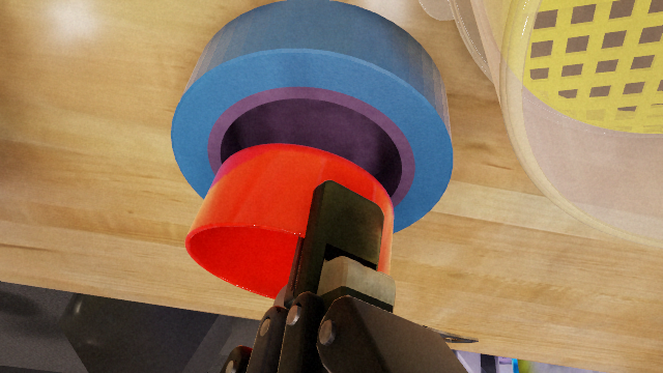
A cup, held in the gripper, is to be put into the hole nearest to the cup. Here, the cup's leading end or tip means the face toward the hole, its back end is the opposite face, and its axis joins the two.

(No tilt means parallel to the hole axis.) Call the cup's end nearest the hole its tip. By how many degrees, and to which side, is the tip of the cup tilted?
5° to the right
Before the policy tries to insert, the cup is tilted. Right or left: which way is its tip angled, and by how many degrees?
Right, 5 degrees
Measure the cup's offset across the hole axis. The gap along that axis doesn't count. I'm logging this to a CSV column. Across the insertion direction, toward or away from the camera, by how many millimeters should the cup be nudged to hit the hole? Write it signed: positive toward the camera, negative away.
3.0
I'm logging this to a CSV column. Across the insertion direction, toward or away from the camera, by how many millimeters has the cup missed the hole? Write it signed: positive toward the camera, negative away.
-3.0
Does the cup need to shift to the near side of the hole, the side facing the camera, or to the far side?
near
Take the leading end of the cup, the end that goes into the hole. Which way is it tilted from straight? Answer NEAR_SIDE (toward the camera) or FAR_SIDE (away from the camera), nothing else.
NEAR_SIDE
